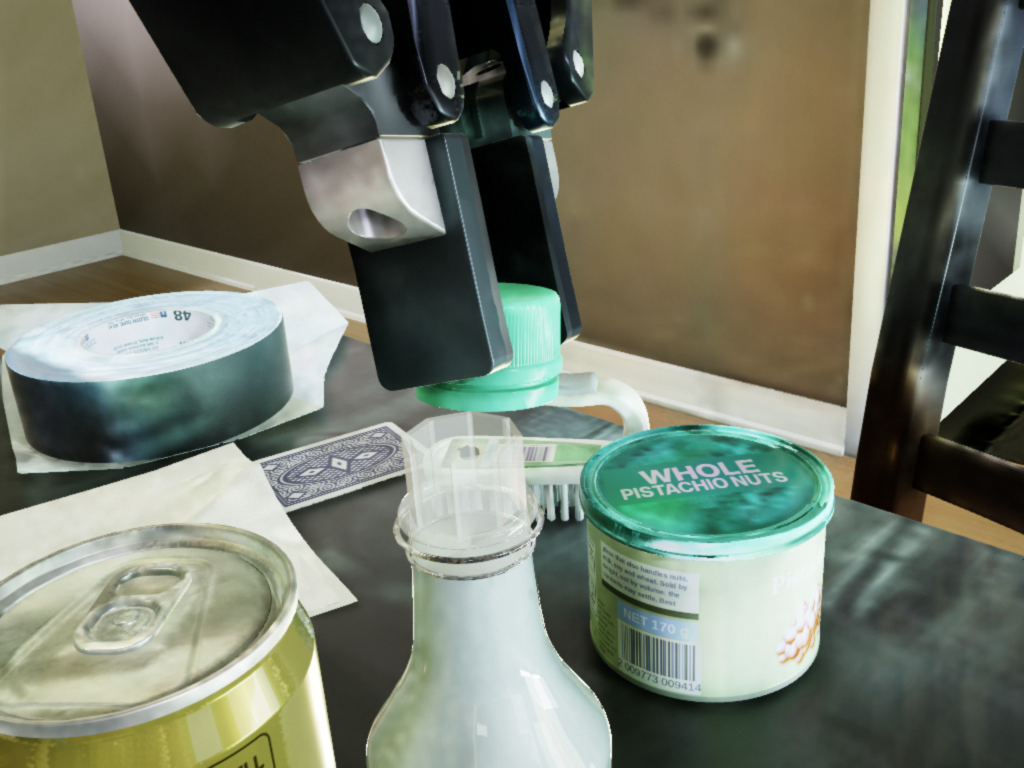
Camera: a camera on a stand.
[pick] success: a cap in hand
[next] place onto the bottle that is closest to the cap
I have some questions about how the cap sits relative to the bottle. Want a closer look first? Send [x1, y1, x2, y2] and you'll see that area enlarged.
[330, 300, 630, 600]
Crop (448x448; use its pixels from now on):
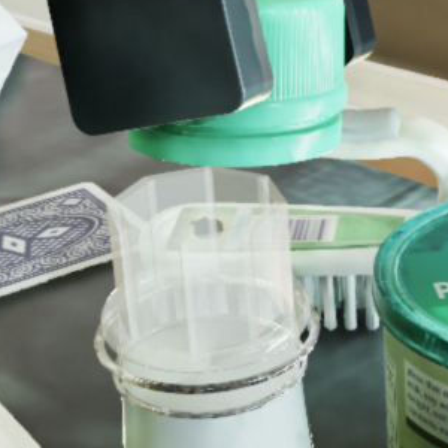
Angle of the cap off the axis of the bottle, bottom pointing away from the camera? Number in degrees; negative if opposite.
-9
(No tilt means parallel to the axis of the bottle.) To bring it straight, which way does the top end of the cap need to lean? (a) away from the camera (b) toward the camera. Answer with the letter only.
b
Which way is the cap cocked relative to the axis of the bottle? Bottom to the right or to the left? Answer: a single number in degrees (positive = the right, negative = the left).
-4
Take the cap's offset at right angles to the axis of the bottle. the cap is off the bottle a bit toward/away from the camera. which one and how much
away, 6 mm
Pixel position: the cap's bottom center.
(234, 140)
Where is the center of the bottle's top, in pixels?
(196, 202)
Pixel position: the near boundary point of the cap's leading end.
(239, 168)
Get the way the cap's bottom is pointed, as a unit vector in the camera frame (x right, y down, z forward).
[0.00, 0.97, 0.23]
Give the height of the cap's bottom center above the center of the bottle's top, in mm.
5
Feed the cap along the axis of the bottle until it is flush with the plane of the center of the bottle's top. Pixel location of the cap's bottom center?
(237, 178)
